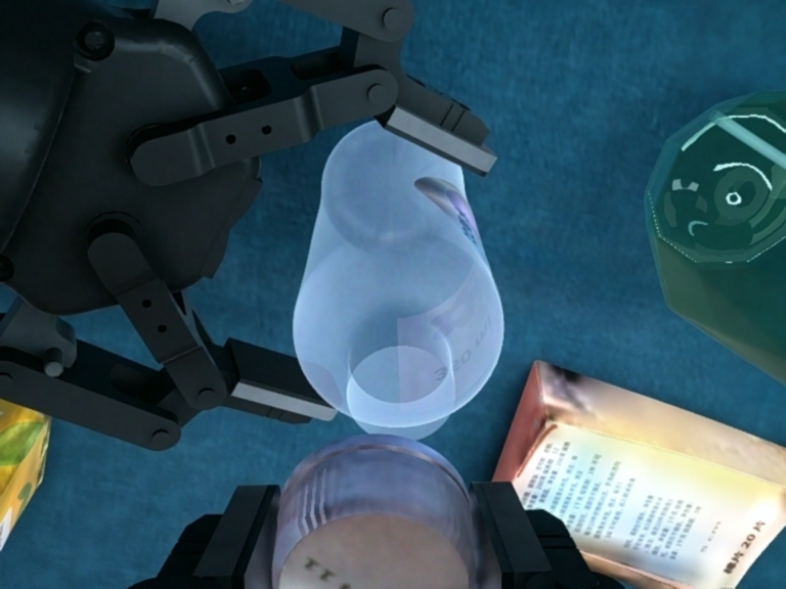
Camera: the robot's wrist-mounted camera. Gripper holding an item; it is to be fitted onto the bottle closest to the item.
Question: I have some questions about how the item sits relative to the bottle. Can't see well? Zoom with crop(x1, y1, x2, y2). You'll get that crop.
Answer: crop(170, 149, 610, 589)
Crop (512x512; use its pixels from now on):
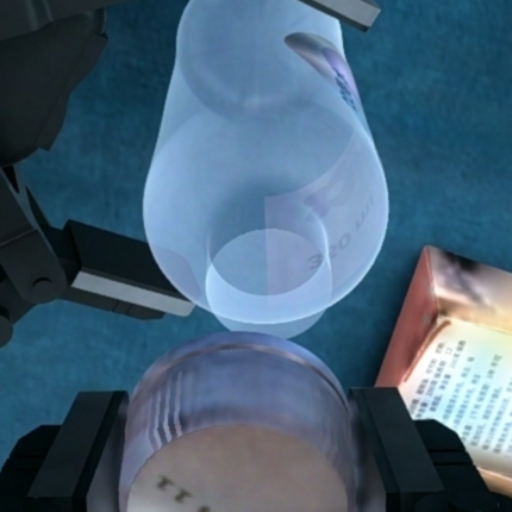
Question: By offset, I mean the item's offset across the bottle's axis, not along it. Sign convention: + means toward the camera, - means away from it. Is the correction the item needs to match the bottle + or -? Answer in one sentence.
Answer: The correction is -.
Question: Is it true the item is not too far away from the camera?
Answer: Yes
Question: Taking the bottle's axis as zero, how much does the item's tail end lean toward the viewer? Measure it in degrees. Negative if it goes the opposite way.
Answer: -4
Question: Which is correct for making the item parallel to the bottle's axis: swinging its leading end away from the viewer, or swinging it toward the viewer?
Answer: away
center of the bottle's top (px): (269, 286)
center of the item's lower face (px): (238, 423)
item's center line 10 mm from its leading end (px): (238, 470)
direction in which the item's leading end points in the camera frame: [-0.02, -0.43, 0.90]
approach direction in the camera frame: [-0.02, -0.37, 0.93]
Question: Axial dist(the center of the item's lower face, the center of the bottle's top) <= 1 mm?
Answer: no
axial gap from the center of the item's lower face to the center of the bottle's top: 51.5 mm
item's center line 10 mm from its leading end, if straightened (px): (238, 466)
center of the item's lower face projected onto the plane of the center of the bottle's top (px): (237, 264)
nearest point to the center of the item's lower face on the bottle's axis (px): (280, 449)
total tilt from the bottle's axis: 4 deg
